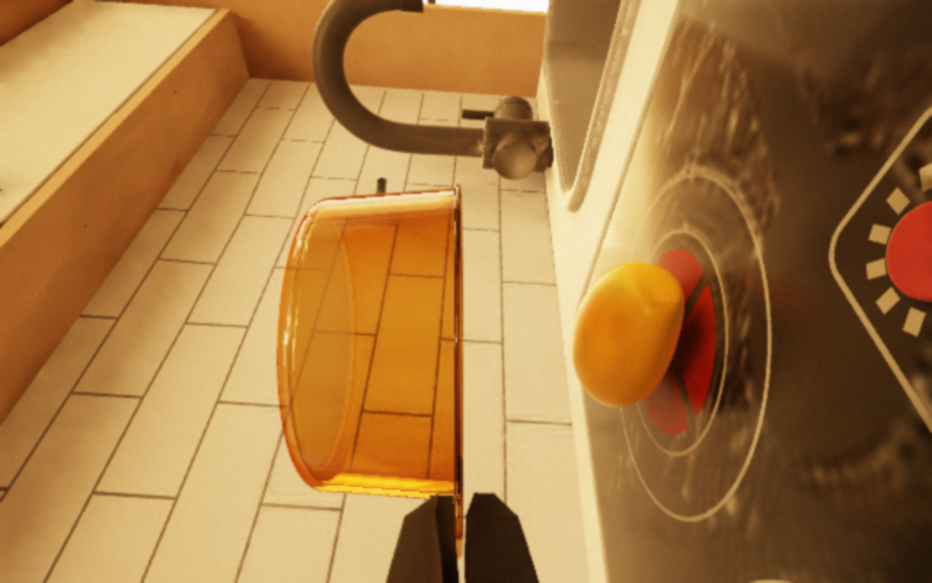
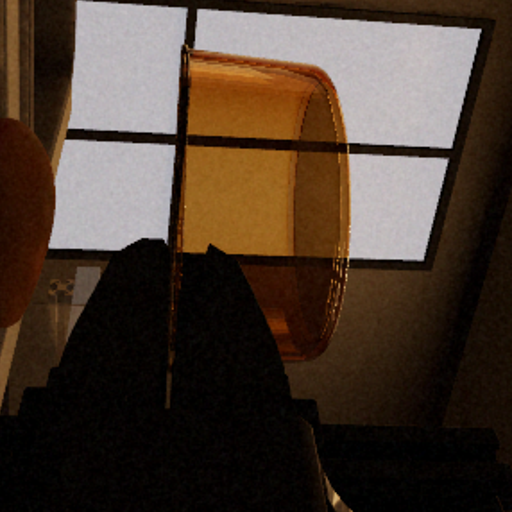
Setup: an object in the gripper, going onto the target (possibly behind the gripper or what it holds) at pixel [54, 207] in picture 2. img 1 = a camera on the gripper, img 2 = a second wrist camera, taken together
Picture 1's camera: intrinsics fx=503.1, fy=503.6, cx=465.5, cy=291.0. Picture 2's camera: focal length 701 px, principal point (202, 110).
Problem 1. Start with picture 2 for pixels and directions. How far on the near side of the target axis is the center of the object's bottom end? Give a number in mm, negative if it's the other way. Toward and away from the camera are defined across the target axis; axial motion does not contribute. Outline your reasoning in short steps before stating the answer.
Picture 2: leading end at (174, 203), target at (54, 207)
Picture 1: leading end at (460, 340), target at (576, 336)
Let g be the gap along the axis, d the offset away from picture 2's camera, and s the offset downward in picture 2
s ≈ -2.3 mm
In picture 2 it looks 31.3 mm out along the axis: 1.0 g + 0.09 d = 31.3
In picture 1 it looks 2.9 mm across the axis (down is positive): -0.99 d - 0.13 s = 2.9
Solving: g = 31.5 mm, d = -2.6 mm
So: +2.6

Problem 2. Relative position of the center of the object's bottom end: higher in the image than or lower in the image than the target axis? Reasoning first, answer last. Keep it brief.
Leading end at (174, 203), target at (54, 207)
Gap along the axis ≈ 31.7 mm
Pushed straight on, it lands at (53, 198)
Its miss has a component of 8.9 px toward the top of the picture
Scale that way ≈ 3.83 px/mm
Offset = 8.9 / 3.83 = 2.3 mm
So: Higher

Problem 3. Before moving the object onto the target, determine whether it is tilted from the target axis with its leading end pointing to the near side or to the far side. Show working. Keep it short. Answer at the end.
If it were straight, the object would be seen about 94° from end-on
It's seen about 91° from end-on
Its rear end leans 94 - 91 = 3° to the near side, so its leading end points to the far side
So: Far side
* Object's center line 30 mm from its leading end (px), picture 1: (352, 340)
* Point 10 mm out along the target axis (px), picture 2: (92, 209)
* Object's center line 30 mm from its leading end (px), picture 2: (285, 208)
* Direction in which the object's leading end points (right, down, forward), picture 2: [-1.00, -0.04, -0.04]
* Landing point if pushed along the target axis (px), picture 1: (574, 347)
